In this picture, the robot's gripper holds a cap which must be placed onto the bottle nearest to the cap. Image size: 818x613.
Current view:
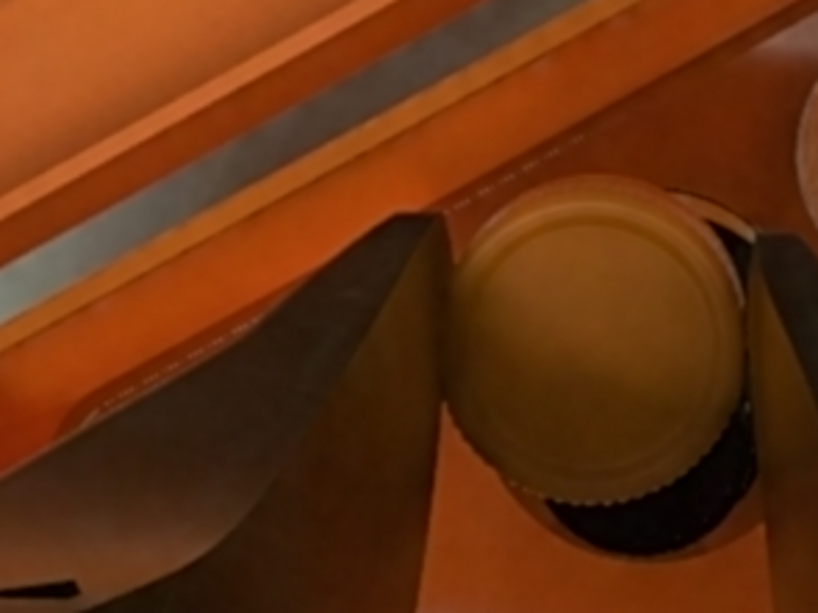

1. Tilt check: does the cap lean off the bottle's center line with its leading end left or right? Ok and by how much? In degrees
Left, 1°
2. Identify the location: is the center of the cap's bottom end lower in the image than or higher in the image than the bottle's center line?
Higher
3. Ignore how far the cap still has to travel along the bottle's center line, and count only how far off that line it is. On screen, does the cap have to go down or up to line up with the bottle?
Down
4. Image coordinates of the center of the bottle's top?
[640, 444]
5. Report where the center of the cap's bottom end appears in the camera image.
[596, 321]
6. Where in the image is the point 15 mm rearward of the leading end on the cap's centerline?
[590, 345]
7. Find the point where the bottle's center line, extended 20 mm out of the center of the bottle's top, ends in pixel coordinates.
[633, 489]
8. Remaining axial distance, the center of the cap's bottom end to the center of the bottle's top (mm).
Hard to tell when looking along the axis: roughly 0 to 18 mm. A look from the side would settle it.
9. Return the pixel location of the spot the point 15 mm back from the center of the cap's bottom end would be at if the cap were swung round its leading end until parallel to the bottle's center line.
[587, 344]
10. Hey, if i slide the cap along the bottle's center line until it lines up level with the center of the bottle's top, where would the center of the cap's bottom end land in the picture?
[603, 306]
